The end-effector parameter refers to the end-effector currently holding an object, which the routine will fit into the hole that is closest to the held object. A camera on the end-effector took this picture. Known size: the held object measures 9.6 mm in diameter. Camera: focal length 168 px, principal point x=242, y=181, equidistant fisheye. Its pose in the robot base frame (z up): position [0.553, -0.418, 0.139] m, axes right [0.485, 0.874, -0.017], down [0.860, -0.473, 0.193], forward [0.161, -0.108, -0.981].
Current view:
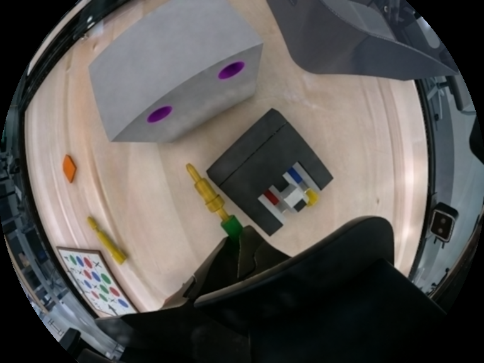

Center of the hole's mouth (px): x=159, y=114
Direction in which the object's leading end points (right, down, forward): [-0.55, -0.82, -0.16]
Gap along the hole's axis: 28.6 mm
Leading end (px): x=187, y=164
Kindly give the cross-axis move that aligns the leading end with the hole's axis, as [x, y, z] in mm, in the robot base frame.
[0.0, 1.6, 6.6]
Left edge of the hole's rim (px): x=148, y=120
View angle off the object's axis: 84°
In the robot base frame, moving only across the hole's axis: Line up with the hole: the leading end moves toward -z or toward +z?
+z
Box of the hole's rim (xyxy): [148, 107, 170, 121]
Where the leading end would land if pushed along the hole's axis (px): x=163, y=118
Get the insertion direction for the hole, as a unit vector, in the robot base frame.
[-1.00, 0.00, 0.00]
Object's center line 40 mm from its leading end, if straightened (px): x=226, y=227
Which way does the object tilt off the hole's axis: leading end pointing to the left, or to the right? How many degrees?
Left, 4°
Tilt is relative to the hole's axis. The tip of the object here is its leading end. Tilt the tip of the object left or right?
Right
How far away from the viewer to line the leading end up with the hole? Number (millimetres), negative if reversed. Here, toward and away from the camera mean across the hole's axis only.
-6.8
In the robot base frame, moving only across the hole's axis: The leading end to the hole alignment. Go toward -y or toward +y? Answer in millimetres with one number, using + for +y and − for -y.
1.6
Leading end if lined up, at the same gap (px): x=185, y=163
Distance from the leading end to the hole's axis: 6.8 mm
